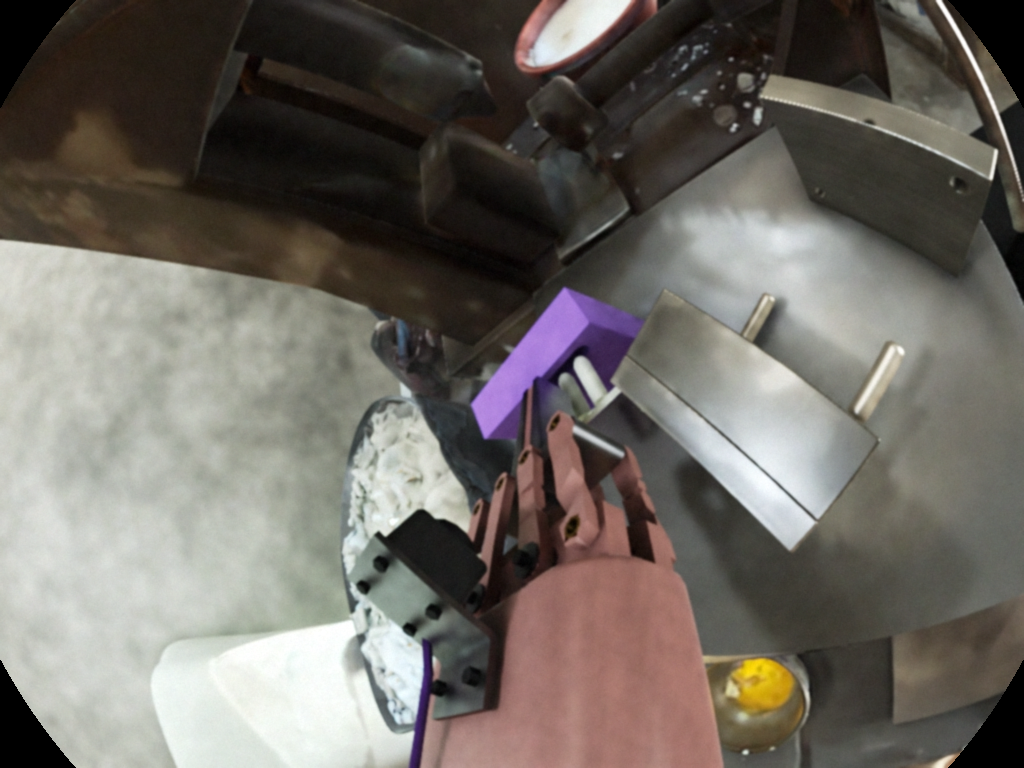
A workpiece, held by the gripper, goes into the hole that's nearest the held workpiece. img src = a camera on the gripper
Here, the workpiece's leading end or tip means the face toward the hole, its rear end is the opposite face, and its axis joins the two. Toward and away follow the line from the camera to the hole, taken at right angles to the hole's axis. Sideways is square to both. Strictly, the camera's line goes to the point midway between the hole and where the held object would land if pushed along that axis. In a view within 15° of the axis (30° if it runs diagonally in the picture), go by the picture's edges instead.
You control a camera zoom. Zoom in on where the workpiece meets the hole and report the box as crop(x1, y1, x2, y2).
crop(510, 300, 630, 420)
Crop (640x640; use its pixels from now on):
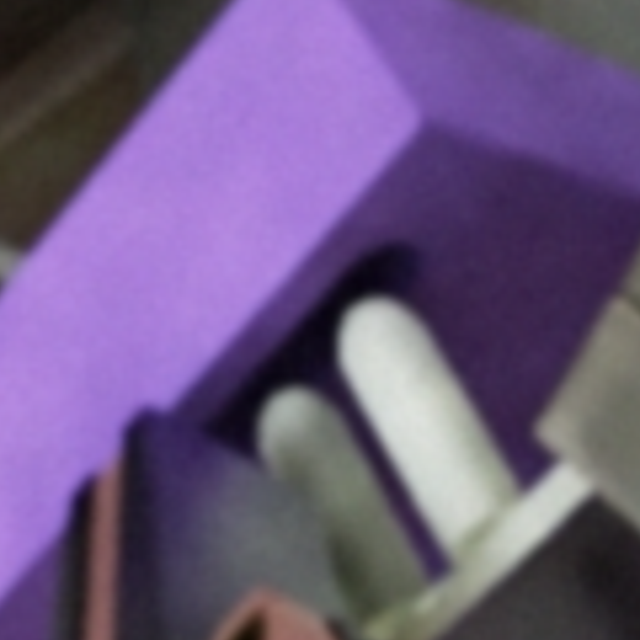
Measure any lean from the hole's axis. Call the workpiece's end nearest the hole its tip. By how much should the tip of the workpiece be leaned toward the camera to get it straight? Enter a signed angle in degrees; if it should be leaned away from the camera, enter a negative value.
4°
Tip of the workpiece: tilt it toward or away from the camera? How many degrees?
Toward, 4°
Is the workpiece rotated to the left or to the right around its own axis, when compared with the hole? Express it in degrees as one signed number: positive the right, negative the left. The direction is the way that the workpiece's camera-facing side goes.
1
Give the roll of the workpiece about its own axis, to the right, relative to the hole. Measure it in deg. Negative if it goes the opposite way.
1
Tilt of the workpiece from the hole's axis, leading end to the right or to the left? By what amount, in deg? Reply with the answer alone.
right, 1°
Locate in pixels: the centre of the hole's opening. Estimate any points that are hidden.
[261, 407]
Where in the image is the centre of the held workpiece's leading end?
[248, 451]
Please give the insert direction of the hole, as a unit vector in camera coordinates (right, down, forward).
[-0.36, -0.76, 0.54]
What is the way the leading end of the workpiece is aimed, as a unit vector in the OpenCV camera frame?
[-0.31, -0.74, 0.60]
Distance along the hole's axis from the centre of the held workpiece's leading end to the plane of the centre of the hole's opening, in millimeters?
3.5 mm
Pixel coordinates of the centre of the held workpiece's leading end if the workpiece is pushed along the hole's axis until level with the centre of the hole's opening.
[234, 425]
